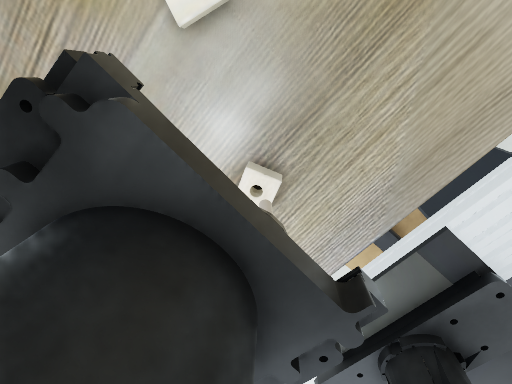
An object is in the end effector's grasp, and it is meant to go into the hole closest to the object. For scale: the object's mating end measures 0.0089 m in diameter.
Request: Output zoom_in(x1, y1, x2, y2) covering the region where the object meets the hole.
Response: zoom_in(220, 130, 320, 230)
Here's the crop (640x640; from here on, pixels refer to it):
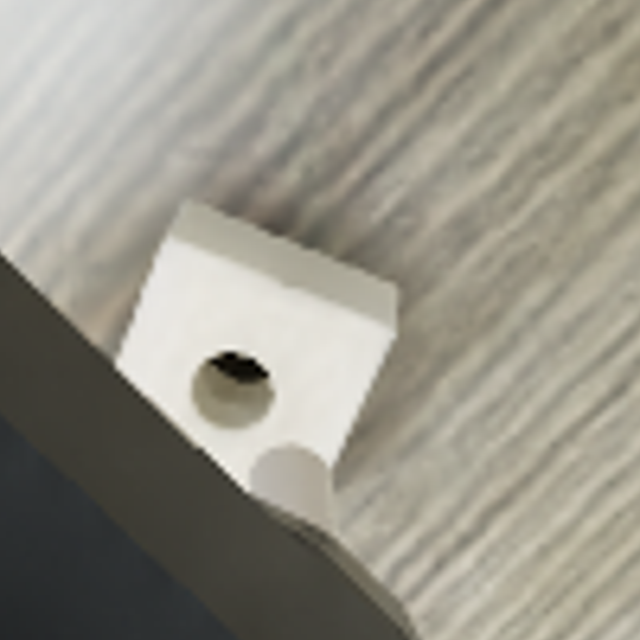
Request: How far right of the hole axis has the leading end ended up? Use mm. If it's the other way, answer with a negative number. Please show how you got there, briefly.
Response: Leading end at [289, 478], hole at [231, 392]
Gap along the axis ≈ 23.9 mm
Pushed straight in, it lands at [308, 391]
Its miss has a component of 73.6 px right
Scale that way ≈ 8.53 px/mm
Offset = 73.6 / 8.53 = 8.6 mm
Answer: 8.6
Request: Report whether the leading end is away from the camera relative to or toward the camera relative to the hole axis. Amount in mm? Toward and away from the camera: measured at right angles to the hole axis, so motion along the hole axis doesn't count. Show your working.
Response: Leading end at [289, 478], hole at [231, 392]
Gap along the axis ≈ 23.9 mm
Pushed straight in, it lands at [308, 391]
Its miss has a component of 20.5 px toward the camera
Scale that way ≈ 7.83 px/mm
Offset = 20.5 / 7.83 = 2.6 mm
Answer: Toward, 2.6 mm
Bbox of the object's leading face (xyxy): [247, 441, 331, 515]
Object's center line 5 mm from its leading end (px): [290, 501]
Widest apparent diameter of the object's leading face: 84 px
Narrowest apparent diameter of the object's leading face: 73 px
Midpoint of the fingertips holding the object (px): [312, 611]
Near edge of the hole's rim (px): [241, 355]
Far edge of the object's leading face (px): [279, 514]
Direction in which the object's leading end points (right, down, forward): [0.01, -0.44, 0.90]
